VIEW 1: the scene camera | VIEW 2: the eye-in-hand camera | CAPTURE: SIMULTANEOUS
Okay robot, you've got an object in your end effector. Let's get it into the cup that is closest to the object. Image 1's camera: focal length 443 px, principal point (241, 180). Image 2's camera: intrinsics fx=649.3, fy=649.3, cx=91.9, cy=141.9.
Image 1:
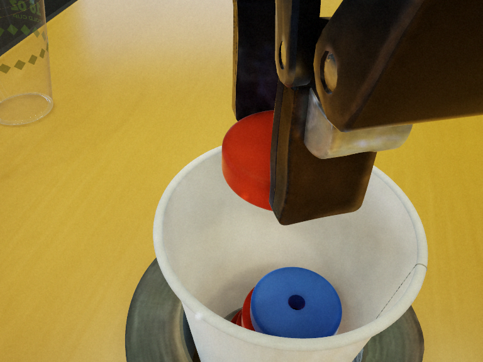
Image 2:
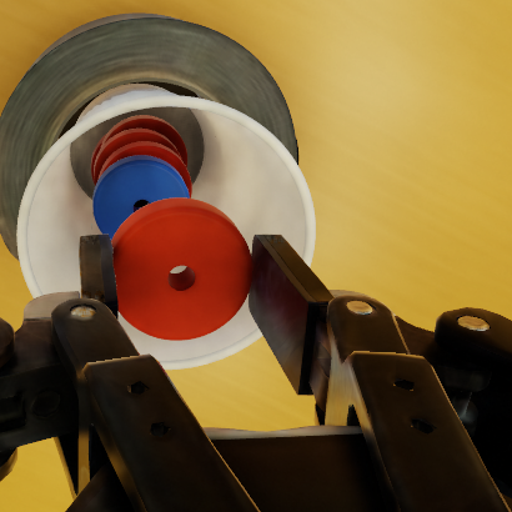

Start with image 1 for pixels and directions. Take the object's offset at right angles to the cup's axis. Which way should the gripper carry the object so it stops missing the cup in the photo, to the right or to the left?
It should carry it to the right.
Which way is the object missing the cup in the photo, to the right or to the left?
It's missing it to the left.
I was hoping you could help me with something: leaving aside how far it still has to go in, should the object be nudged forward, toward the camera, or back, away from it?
back
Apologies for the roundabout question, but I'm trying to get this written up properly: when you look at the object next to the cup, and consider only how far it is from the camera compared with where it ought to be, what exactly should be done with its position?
Move it farther from the camera
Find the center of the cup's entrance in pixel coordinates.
(290, 217)
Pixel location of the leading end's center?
(285, 170)
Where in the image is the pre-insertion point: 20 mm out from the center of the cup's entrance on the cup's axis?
(297, 172)
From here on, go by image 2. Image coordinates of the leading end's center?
(175, 261)
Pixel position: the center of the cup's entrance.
(167, 243)
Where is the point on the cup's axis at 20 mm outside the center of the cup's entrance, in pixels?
(177, 272)
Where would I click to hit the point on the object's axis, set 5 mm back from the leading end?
(178, 269)
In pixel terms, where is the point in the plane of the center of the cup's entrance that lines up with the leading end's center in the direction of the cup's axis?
(164, 229)
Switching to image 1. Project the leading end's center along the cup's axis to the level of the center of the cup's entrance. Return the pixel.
(278, 222)
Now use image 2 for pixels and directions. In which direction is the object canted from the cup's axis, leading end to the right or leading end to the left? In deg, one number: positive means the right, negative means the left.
-1
